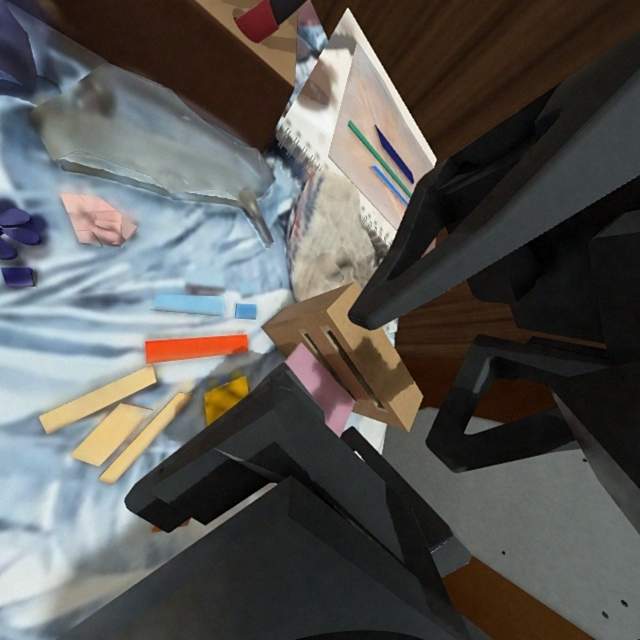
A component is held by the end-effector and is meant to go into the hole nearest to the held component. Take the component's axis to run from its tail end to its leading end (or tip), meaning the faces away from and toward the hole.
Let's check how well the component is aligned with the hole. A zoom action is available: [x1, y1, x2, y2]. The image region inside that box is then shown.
[290, 310, 420, 440]
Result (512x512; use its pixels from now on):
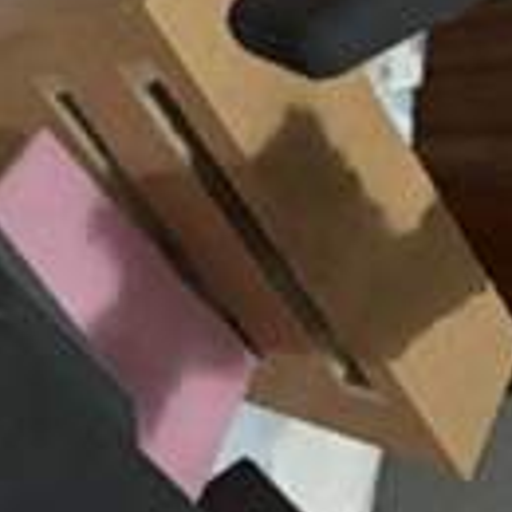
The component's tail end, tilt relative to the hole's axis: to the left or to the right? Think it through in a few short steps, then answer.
Leading end at (151, 248)
20 mm back along its center line: (102, 333)
If it were straight, that would be at (91, 328)
The difference has a component of 11.9 px to the right
At about 5.44 px/mm, that's 11.9 / 5.44 = 2.2 mm
Its tail end leans asin(2.2 / 20) = 6° that way, so its leading end points to the left
So: Right
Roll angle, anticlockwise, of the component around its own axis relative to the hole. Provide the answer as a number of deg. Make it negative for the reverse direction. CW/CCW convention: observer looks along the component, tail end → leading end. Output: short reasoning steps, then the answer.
Across its leading end, its midline runs from (40, 129) to (251, 356)
Matched to the hole, that would run from (50, 127) to (240, 355)
So it's rolled about 6° anticlockwise
So: 6
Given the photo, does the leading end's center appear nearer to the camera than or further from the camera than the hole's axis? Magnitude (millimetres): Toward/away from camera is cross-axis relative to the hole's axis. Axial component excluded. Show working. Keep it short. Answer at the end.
Leading end at (151, 248), hole at (160, 234)
Gap along the axis ≈ 3.1 mm
Pushed straight in, it lands at (160, 237)
Its miss has a component of 3.0 px further from the camera
Scale that way ≈ 1.98 px/mm
Offset = 3.0 / 1.98 = 1.5 mm
So: 1.5 mm further
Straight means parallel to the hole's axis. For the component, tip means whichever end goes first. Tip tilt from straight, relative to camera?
5° away from the camera.
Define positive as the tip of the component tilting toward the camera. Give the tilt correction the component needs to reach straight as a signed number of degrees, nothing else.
5
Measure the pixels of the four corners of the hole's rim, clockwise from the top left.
(43, 94), (67, 91), (267, 361), (239, 353)
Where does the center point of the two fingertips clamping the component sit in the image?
(95, 362)
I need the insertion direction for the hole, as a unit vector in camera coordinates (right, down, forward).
[0.59, -0.61, 0.53]
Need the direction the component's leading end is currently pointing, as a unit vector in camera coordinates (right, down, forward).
[0.48, -0.62, 0.61]
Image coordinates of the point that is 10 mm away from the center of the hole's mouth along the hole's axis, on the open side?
(132, 271)
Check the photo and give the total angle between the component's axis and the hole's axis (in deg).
8
